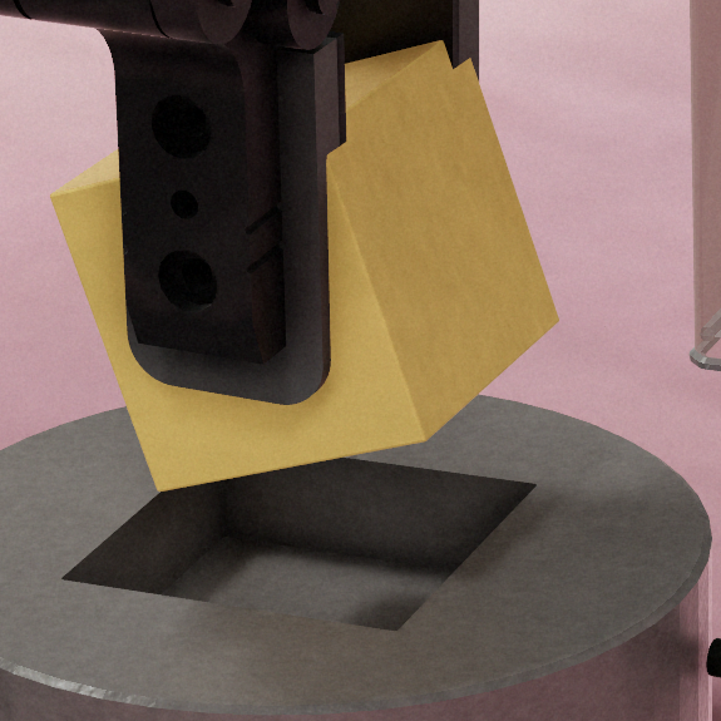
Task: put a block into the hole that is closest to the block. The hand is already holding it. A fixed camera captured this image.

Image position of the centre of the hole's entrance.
x=303, y=530
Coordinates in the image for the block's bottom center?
x=361, y=406
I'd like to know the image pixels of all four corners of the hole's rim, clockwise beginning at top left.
x=60, y=579, x=219, y=440, x=538, y=484, x=396, y=631
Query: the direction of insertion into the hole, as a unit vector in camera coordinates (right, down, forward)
[0.05, 0.93, 0.38]
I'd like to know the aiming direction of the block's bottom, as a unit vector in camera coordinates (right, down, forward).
[0.33, 0.92, 0.22]
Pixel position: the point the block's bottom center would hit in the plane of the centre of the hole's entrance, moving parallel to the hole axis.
x=365, y=539
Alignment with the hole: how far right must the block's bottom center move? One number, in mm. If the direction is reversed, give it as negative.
-7
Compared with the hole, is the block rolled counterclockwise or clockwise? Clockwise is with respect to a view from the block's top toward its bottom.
clockwise
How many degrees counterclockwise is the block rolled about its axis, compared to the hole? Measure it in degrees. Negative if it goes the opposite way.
-2
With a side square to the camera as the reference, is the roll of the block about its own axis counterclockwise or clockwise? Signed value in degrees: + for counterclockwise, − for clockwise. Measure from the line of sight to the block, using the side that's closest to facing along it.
-31
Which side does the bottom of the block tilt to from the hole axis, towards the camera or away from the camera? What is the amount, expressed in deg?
towards, 8°
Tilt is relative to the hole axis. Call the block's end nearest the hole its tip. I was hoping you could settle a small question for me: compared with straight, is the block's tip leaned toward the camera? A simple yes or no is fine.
Yes
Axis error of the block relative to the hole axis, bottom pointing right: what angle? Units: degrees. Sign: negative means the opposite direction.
17
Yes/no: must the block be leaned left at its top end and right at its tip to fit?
no
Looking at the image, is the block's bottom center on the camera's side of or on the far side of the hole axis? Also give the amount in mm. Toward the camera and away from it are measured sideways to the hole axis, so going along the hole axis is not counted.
camera's side, 3 mm
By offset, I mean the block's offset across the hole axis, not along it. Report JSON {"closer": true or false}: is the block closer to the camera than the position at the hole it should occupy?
{"closer": true}
